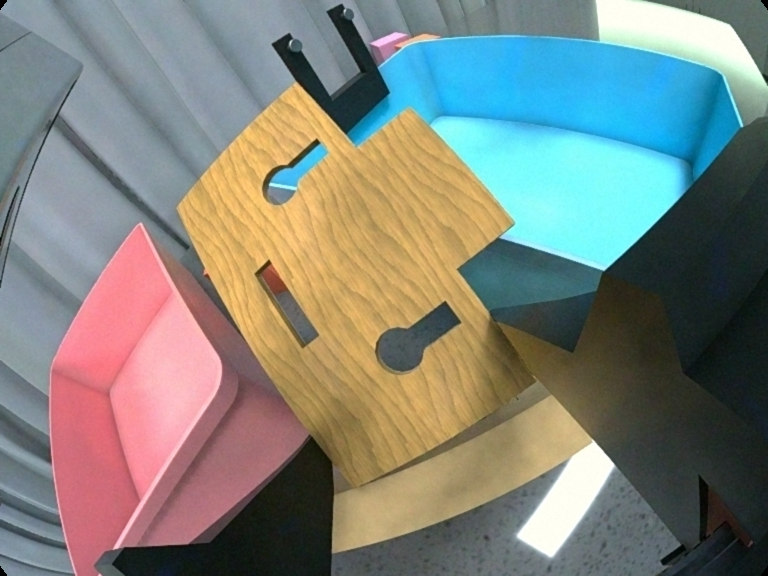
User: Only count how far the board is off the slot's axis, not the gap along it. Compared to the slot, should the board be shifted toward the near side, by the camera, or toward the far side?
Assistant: Toward the far side, 32 mm.
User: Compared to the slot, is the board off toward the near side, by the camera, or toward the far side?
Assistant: Toward the near side, 32 mm.
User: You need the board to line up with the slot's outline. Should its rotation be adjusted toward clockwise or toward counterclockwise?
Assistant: It should be adjusted toward counterclockwise.
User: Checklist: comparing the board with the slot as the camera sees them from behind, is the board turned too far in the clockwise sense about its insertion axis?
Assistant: Yes
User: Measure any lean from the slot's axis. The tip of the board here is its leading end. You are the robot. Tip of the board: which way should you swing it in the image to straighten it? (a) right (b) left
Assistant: b
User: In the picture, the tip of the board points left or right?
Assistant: right
